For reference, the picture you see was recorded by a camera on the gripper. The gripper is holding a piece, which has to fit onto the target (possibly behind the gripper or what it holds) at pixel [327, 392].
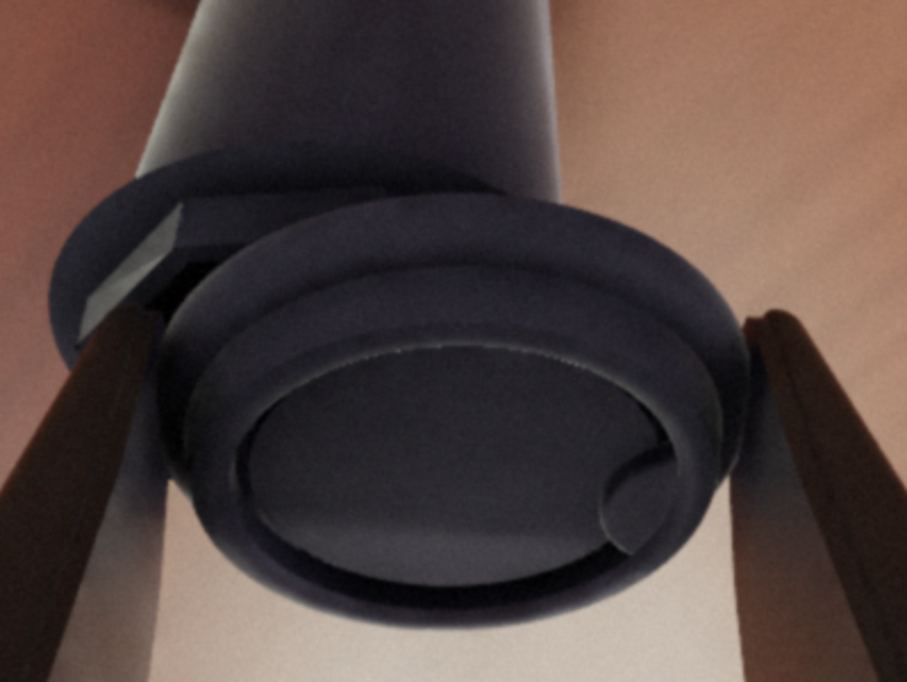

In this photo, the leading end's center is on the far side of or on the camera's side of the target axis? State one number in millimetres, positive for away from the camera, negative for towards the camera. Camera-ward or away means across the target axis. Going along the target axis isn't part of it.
-3.5
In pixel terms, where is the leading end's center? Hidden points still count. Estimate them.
[456, 392]
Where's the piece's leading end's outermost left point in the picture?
[152, 379]
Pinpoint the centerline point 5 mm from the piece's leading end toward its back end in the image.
[456, 459]
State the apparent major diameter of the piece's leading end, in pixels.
598 px
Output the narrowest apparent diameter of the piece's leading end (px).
368 px
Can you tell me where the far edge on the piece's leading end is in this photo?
[431, 560]
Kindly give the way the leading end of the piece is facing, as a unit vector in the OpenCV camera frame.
[-0.07, -0.69, 0.72]
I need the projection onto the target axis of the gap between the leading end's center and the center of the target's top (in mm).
1.7 mm
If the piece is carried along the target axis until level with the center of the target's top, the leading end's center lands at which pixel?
[458, 369]
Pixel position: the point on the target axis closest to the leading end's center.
[324, 414]
